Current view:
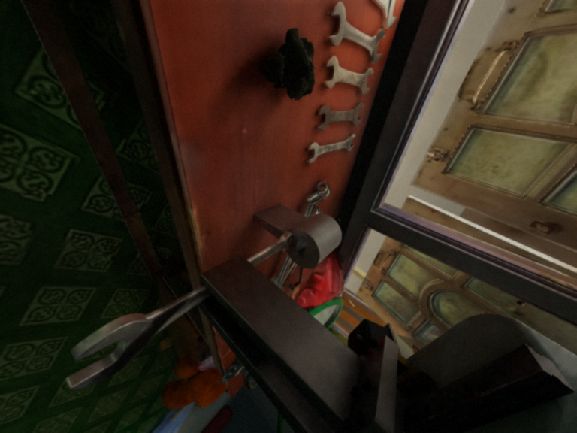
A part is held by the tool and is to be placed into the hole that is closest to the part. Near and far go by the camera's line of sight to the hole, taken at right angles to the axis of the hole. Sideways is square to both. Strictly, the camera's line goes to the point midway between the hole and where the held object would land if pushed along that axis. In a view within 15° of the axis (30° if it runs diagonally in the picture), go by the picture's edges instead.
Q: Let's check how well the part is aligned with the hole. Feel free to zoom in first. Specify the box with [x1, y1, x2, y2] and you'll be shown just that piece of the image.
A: [220, 200, 330, 310]
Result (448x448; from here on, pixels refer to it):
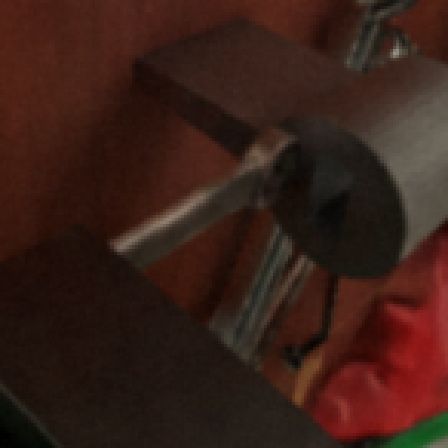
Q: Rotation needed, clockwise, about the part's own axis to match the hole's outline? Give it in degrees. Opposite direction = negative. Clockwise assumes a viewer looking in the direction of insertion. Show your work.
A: Across its leading end, its midline runs from (276, 149) to (299, 162)
Matched to the hole, that would run from (276, 150) to (299, 162)
So it's rolled about 2° clockwise
Answer: -2
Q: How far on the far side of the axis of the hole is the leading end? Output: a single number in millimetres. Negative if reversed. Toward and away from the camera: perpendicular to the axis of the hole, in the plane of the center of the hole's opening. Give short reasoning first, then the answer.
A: Leading end at (288, 156), hole at (327, 199)
Gap along the axis ≈ 1.9 mm
Pushed straight in, it lands at (293, 153)
Its miss has a component of 3.8 px away from the camera
Scale that way ≈ 2.65 px/mm
Offset = 3.8 / 2.65 = 1.4 mm
Answer: 1.4
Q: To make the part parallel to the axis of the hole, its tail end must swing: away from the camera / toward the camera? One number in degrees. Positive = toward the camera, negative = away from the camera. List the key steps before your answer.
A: If it were straight, the part would be seen about 49° from end-on
It's seen about 36° from end-on
Its tail end leans 49 - 36 = 13° toward the camera, so its leading end points away from the camera
Answer: -13
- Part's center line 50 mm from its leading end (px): (160, 235)
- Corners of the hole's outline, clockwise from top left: (318, 151), (353, 173), (336, 245), (304, 222)
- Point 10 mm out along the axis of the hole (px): (302, 217)
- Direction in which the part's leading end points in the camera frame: [0.51, -0.21, 0.83]
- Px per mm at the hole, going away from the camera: 2.7
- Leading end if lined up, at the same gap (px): (323, 202)
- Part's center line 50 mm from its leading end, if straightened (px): (131, 253)
